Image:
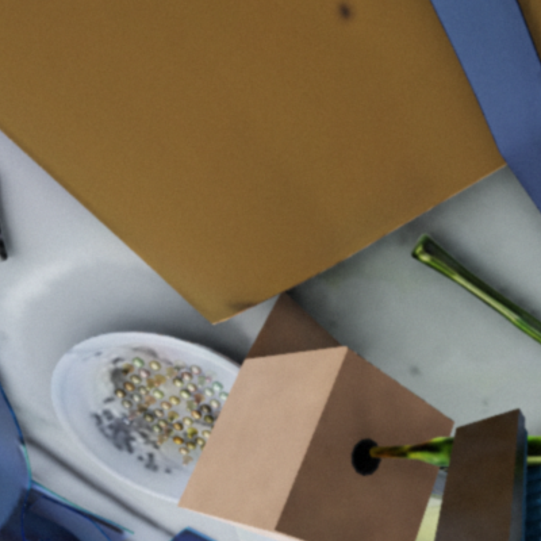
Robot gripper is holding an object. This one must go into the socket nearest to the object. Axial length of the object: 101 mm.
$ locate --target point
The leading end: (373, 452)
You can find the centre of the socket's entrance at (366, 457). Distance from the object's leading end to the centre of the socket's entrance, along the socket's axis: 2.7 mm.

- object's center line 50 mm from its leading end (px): (520, 450)
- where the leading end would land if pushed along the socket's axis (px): (367, 451)
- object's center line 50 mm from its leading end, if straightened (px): (508, 461)
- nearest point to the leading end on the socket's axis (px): (372, 457)
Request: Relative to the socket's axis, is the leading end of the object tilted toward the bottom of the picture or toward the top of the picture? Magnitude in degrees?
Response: down, 3 deg
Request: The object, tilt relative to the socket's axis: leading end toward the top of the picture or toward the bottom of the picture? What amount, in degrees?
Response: down, 3 deg
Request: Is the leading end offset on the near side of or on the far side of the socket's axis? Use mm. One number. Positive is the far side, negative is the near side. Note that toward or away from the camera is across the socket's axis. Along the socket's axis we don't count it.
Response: +0.3
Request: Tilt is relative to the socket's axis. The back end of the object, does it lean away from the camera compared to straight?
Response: Yes
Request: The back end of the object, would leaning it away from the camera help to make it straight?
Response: No
